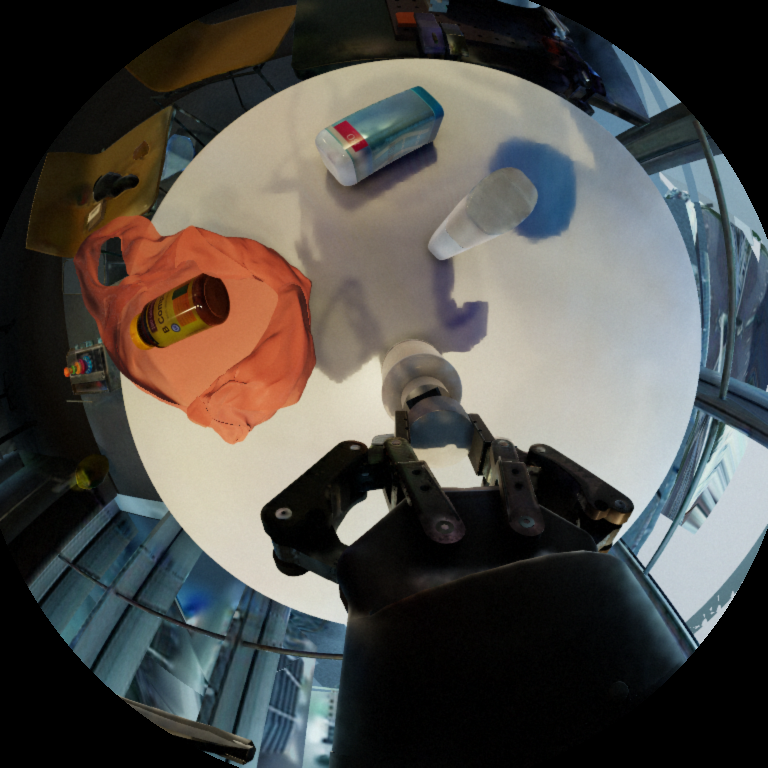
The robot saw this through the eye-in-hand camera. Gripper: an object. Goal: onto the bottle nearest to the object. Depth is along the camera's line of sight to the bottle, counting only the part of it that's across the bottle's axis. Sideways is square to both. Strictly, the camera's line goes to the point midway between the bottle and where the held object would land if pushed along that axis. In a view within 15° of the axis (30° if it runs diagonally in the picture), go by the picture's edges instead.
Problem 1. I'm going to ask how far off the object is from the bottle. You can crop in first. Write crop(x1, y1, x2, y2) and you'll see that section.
crop(380, 360, 510, 490)
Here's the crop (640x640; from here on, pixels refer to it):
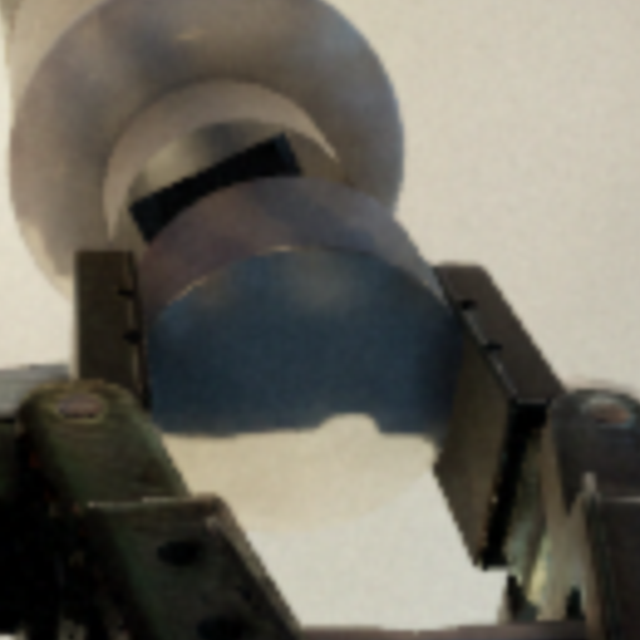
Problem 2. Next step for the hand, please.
Tilt the object's back end 4.6 degrees right and 3.2 degrees to the near side, pivoting on its leading end. Move the object 10.2 mm to the near side. Then slide it straight on.
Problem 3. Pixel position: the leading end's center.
(278, 315)
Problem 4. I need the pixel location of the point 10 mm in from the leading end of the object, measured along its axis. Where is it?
(288, 358)
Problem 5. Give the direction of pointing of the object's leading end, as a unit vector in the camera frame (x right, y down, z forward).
[0.04, -0.38, 0.92]
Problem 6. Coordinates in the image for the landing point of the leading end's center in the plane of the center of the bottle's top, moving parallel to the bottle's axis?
(274, 304)
